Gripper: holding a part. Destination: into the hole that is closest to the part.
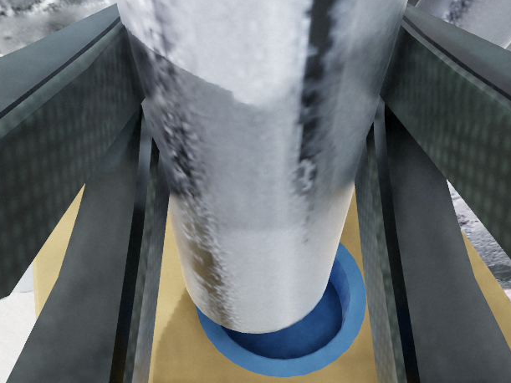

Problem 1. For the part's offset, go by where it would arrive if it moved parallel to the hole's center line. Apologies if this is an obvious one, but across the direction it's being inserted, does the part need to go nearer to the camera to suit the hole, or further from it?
further

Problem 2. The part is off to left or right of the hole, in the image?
Left

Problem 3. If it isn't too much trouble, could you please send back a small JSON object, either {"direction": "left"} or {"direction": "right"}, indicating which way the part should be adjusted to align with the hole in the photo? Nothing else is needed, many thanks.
{"direction": "right"}

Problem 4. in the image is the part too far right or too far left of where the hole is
too far left
